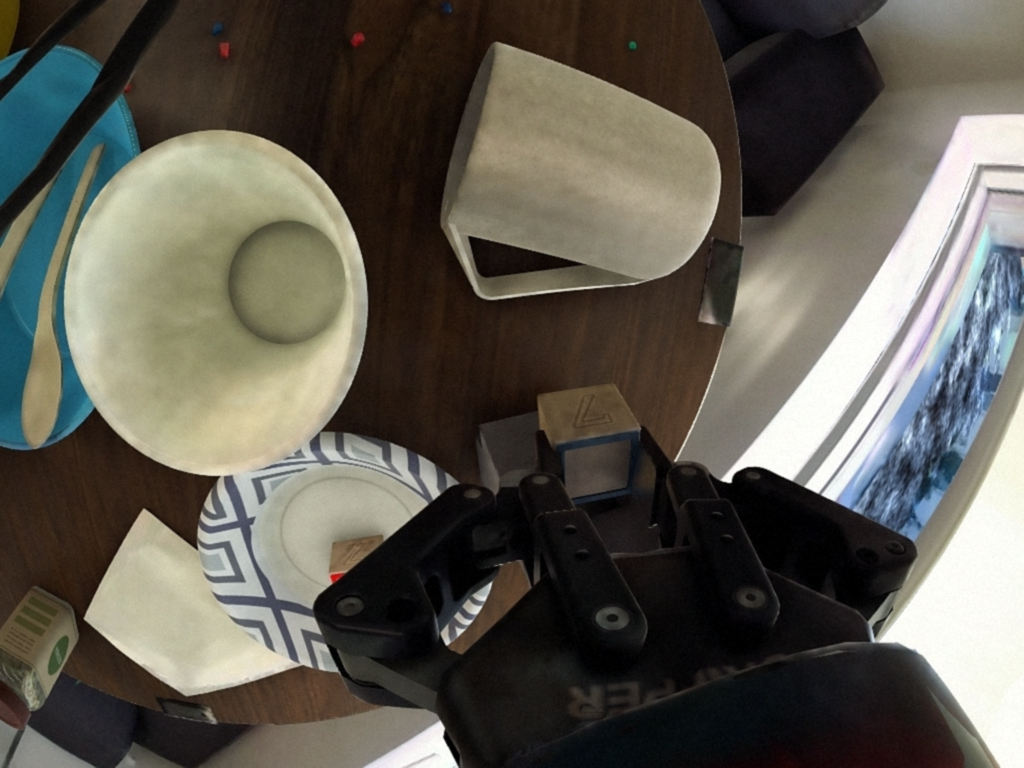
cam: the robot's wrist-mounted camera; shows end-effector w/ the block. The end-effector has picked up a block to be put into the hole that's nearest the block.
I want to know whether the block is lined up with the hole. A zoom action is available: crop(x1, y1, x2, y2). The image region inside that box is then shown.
crop(480, 400, 680, 600)
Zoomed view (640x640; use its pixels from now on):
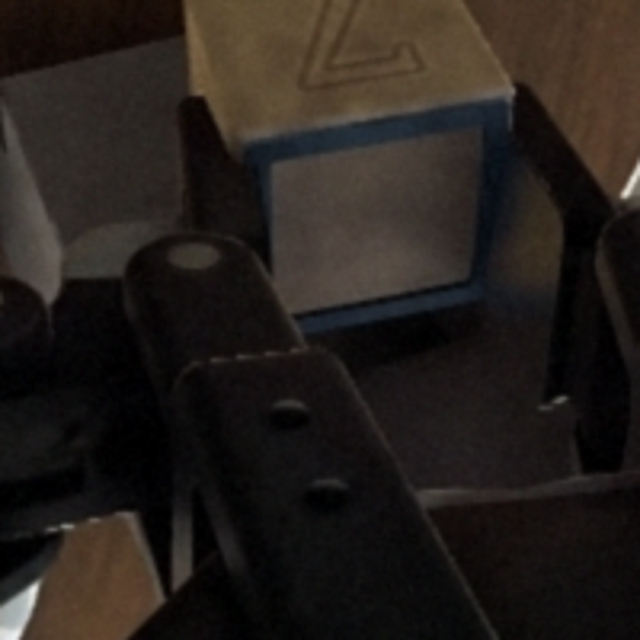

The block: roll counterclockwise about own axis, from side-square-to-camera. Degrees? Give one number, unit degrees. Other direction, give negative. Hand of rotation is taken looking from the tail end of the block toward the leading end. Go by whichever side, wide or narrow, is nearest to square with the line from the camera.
16

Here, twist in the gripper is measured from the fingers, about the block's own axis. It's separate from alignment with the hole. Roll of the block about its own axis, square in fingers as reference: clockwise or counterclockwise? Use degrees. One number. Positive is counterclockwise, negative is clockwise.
7

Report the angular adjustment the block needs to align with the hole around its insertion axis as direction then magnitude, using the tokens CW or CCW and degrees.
CCW 8

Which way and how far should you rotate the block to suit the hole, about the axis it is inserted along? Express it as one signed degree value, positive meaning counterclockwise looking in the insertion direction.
+8°

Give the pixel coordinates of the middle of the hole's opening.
(313, 277)

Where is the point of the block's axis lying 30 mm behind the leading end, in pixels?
(344, 34)

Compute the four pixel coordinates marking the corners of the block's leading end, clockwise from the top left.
(193, 180), (421, 141), (501, 301), (244, 351)

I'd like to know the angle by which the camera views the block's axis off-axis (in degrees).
47°

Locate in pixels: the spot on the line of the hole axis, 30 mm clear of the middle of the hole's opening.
(314, 87)

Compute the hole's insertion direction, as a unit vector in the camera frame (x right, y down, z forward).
[0.08, 0.84, 0.54]

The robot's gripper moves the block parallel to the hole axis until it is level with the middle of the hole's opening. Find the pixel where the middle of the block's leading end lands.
(339, 280)
